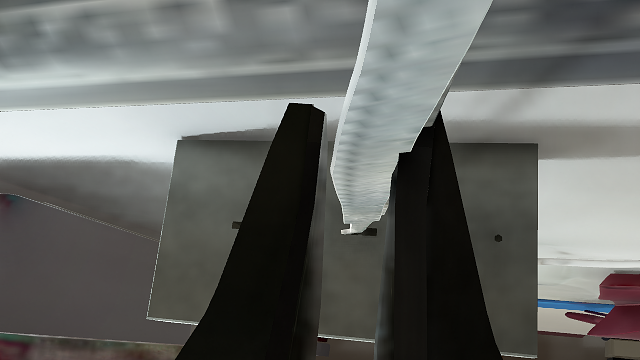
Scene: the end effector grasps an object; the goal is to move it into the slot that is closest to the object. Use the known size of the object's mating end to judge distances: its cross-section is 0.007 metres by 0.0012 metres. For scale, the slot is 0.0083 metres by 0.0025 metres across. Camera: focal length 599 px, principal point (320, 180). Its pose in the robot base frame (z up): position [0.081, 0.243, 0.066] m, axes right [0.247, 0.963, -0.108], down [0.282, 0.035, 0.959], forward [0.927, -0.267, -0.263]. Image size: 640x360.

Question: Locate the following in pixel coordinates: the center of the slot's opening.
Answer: (363, 231)
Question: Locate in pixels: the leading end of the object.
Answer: (352, 231)
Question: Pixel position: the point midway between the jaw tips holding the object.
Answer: (364, 161)
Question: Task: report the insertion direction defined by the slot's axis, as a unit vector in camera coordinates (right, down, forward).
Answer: [0.25, 0.28, 0.93]
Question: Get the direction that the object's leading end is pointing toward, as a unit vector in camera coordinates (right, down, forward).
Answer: [0.04, 0.18, 0.98]
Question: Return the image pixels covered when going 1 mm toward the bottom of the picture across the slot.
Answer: 3.1
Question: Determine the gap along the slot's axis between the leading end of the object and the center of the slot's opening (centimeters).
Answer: 0.63 cm
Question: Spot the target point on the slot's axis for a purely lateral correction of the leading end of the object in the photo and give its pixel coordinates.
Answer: (360, 227)
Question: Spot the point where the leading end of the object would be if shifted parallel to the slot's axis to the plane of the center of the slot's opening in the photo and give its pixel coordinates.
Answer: (356, 235)
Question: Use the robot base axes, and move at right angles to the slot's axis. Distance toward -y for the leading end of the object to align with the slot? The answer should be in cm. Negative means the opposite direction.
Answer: -0.24
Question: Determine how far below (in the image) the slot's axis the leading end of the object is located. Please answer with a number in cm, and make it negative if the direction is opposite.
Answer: 0.12
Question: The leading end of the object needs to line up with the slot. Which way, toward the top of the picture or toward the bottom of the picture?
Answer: Up
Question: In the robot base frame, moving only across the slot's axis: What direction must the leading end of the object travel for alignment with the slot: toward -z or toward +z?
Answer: -z
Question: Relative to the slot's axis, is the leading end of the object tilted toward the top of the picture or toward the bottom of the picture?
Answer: Up
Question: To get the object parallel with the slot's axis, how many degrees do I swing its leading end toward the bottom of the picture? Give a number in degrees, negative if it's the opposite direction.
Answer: 7
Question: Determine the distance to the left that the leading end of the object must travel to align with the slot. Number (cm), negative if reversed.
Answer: -0.25
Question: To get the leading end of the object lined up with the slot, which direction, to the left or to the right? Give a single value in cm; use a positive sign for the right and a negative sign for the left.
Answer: 0.25
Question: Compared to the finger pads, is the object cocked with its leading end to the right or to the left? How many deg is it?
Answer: Left, 1°
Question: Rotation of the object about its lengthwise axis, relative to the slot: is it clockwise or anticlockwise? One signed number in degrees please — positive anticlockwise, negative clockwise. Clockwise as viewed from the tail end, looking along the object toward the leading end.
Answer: 11
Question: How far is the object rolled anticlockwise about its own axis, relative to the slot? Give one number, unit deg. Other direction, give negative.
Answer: 11
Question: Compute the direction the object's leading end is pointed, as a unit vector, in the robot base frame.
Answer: [0.97, -0.22, -0.09]
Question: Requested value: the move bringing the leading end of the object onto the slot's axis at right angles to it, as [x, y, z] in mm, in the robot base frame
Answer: [0.0, 2.4, -1.4]
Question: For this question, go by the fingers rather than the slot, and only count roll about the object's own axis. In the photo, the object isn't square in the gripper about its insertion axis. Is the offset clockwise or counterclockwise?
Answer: Counterclockwise
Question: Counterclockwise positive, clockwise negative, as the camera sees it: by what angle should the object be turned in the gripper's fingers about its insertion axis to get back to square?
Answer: -12°
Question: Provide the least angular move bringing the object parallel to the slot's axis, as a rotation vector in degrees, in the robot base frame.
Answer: [0, -5, 13]
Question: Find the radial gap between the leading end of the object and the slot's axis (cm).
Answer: 0.28 cm
